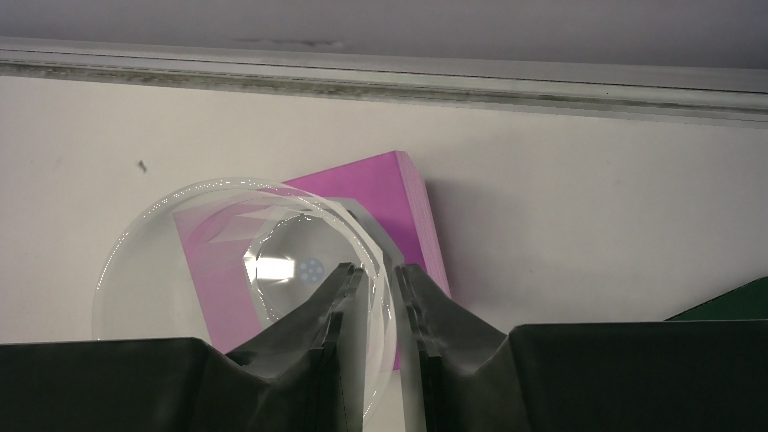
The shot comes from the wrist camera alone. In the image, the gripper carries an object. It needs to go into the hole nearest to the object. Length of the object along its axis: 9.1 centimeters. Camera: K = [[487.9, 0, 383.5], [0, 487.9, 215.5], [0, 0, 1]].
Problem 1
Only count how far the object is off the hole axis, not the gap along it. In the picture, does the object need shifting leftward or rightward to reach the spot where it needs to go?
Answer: It needs shifting leftward.
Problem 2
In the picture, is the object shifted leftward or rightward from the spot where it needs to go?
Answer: It's shifted rightward.
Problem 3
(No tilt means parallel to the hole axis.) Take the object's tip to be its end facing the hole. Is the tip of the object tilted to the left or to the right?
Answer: The tip is tilted to the left.
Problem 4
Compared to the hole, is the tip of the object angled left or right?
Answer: Left.
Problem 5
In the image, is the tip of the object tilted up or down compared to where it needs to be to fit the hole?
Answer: down
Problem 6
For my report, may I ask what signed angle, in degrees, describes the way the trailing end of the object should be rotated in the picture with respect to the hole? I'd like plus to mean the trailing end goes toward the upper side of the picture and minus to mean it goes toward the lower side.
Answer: -2.2°
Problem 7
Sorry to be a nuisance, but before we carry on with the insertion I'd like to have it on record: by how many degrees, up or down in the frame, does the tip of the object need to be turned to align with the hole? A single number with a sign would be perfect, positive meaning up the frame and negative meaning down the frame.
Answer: +2.2°
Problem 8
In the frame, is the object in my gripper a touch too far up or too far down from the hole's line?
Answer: up
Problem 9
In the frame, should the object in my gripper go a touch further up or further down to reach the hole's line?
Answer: down
